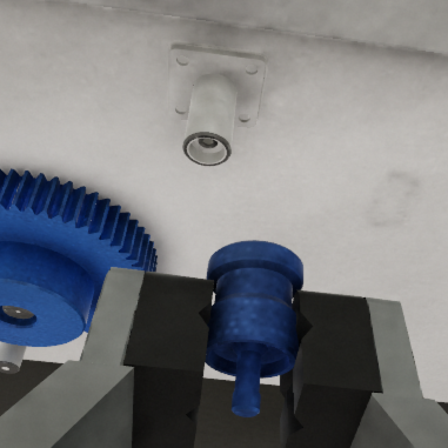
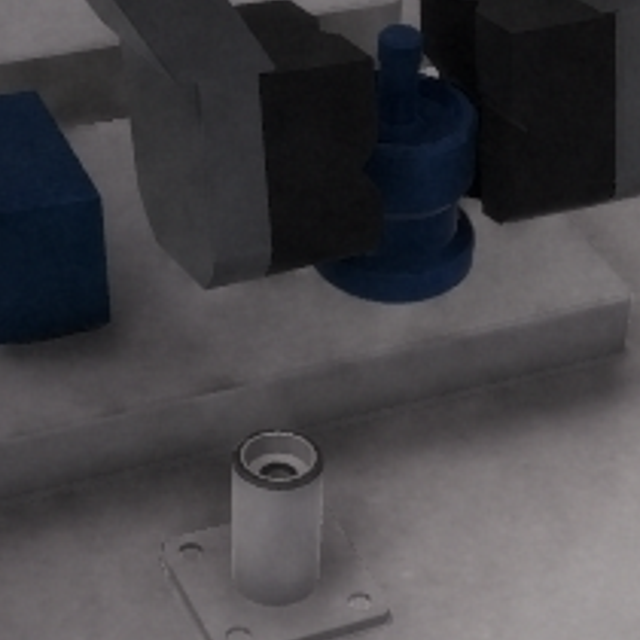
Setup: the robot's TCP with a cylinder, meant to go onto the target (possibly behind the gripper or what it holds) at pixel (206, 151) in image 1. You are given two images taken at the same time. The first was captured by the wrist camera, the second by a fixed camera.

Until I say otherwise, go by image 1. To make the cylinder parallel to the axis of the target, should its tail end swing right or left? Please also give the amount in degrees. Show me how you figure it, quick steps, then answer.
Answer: Leading end at (255, 265)
20 mm back along its center line: (247, 396)
If it were straight, that would be at (247, 396)
The difference has a component of 0.0 px left
At about 7.68 px/mm, that's 0.0 / 7.68 = 0.0 mm
Its tail end leans asin(0.0 / 20) = 0° that way
Final answer: 0 degrees
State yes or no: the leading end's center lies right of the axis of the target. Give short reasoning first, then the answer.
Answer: Leading end at (255, 265), target at (206, 151)
Gap along the axis ≈ 20.8 mm
Pushed straight on, it lands at (262, 162)
Its miss has a component of 56.6 px right
Scale that way ≈ 5.8 px/mm
Offset = 56.6 / 5.8 = 9.8 mm
Final answer: yes
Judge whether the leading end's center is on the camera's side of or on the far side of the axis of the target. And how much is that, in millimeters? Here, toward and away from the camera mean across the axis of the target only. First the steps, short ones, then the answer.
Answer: Image 1: leading end at (255, 265), target at (206, 151)
Image 2: leading end at (390, 257), target at (278, 455)
Let g be the gap along the axis, d the offset away from image 1's camera, and s the offset to the right in image 1
s ≈ 9.8 mm
In image 1 it looks 15.9 mm out along the axis: 0.74 g + 0.67 d - 0.04 s = 15.9
In image 2 it looks 17.6 mm out along the axis: 0.76 g - 0.6 d + 0.27 s = 17.6
Solving: g = 20.8 mm, d = 1.4 mm
Final answer: far side, 1.4 mm
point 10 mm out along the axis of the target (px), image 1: (199, 197)
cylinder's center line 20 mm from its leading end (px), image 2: (402, 56)
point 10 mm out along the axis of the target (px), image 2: (279, 371)
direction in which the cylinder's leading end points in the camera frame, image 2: [-0.13, 0.73, 0.67]
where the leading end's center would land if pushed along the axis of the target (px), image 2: (380, 438)
